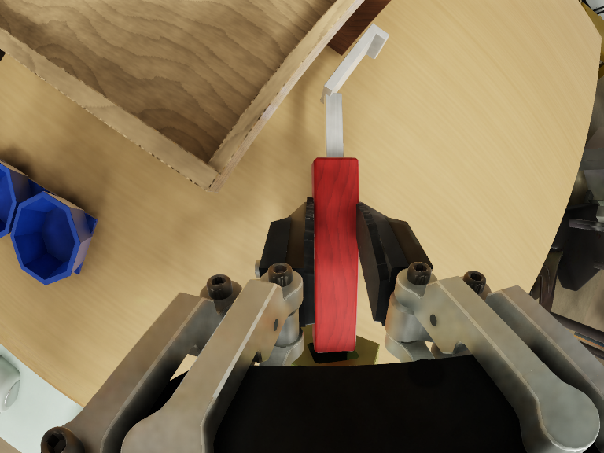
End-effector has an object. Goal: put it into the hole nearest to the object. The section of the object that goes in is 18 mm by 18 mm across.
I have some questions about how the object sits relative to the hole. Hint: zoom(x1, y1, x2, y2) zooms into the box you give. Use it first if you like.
zoom(220, 223, 450, 453)
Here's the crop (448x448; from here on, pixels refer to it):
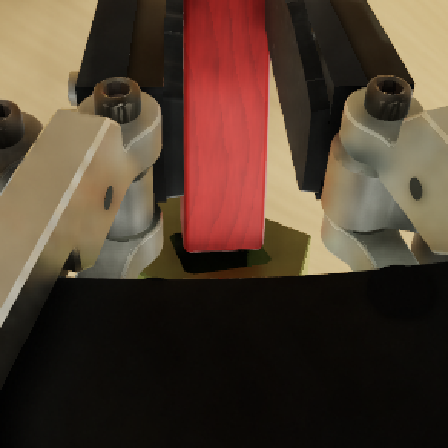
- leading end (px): (220, 236)
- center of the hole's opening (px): (218, 248)
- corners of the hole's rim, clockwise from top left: (167, 233), (246, 224), (274, 262), (185, 274)
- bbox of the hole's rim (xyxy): [167, 224, 274, 274]
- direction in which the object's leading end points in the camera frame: [0.01, 1.00, 0.10]
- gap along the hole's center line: 2.2 mm
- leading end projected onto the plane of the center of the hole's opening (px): (219, 244)
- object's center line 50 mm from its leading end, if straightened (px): (222, 25)

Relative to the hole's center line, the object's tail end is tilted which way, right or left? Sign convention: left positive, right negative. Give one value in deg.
0

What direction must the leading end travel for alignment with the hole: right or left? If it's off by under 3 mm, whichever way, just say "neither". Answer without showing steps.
neither

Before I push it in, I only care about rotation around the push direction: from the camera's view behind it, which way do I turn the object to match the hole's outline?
Counterclockwise

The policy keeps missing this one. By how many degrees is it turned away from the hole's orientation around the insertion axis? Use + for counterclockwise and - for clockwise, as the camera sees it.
-9°

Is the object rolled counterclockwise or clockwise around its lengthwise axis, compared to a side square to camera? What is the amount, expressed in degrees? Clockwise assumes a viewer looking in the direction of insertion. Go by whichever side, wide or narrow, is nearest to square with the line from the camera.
counterclockwise, 7 degrees

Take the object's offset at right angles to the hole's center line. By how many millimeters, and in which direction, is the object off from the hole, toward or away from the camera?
2.0 mm away from the camera

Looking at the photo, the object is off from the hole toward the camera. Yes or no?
No
